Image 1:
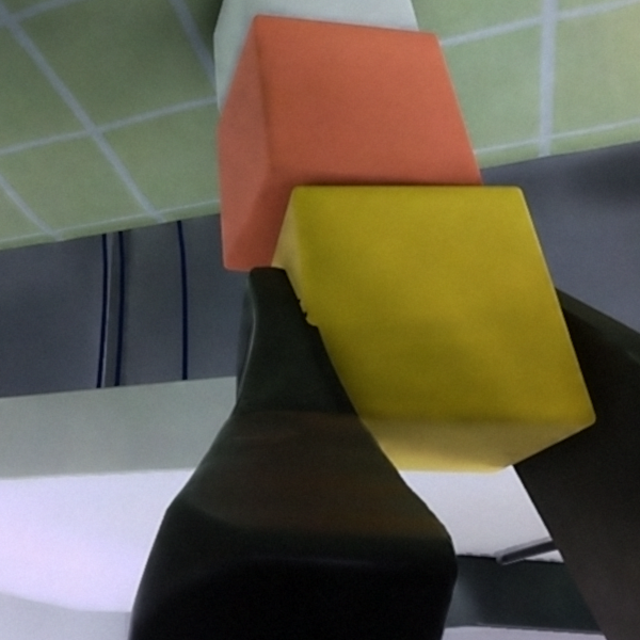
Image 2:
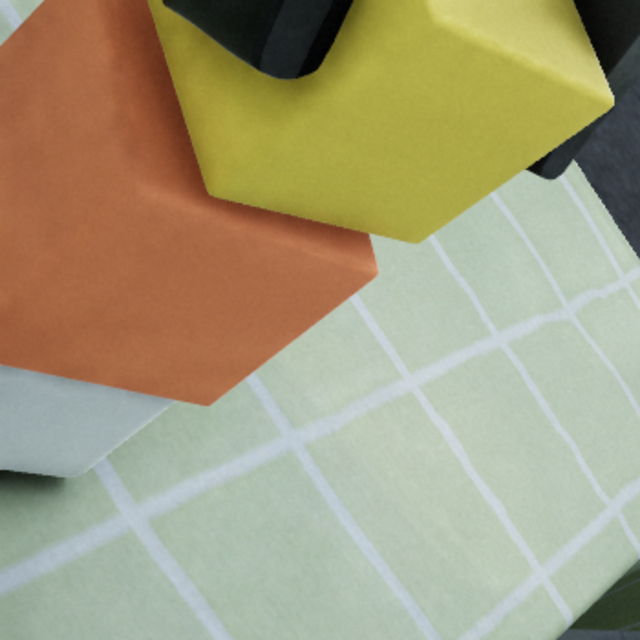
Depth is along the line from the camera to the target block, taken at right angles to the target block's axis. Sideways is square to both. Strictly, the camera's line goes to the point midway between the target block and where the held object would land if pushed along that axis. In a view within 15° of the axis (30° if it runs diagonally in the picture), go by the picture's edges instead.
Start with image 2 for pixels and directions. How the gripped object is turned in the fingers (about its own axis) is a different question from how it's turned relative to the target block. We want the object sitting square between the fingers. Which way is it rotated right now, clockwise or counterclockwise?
Right now it's rotated counterclockwise, by 4°.

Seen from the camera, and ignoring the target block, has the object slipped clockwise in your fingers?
No

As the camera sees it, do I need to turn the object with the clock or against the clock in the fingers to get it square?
with

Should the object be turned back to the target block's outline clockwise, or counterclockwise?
clockwise

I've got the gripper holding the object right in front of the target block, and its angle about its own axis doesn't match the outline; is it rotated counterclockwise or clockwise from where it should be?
It's rotated 8° counterclockwise from where it should be.

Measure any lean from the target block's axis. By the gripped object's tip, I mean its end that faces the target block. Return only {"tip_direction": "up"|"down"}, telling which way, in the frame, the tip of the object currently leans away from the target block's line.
{"tip_direction": "up"}

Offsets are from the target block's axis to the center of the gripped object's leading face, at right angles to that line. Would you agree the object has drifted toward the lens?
No
